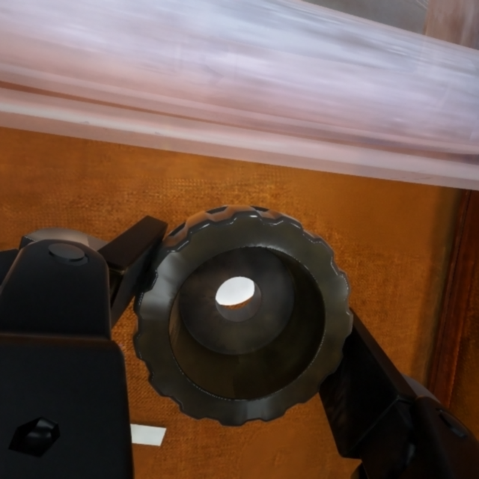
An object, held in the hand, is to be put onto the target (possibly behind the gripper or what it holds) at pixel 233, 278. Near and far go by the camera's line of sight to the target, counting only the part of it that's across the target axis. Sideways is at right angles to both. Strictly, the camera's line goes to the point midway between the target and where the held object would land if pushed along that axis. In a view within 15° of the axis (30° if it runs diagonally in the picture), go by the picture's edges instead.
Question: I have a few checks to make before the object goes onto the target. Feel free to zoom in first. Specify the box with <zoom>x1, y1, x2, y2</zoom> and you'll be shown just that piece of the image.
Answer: <zoom>110, 190, 340, 420</zoom>
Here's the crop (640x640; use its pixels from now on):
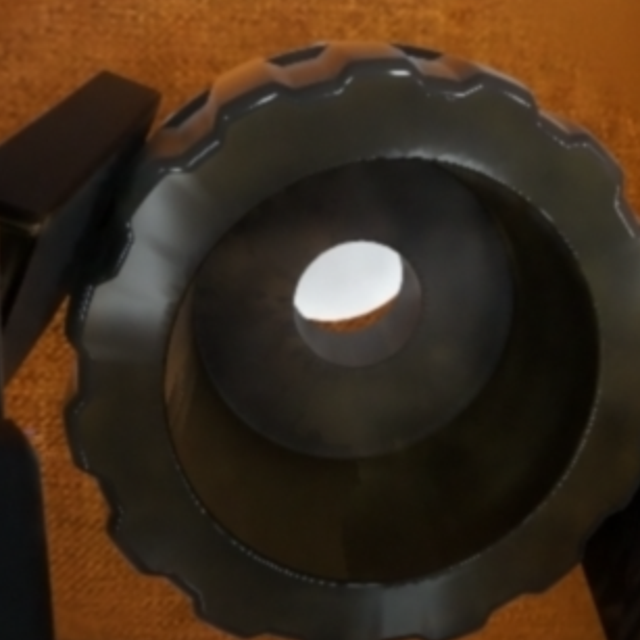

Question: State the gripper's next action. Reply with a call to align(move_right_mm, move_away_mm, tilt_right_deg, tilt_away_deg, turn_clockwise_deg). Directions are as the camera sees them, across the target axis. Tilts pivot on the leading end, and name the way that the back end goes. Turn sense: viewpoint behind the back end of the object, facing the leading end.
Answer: align(1.7, 2.6, 0, 1, 0)
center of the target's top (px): (343, 245)
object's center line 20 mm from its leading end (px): (370, 330)
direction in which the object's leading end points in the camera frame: [-0.16, -0.12, 0.98]
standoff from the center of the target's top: 18.6 mm
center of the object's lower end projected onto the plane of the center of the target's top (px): (327, 235)
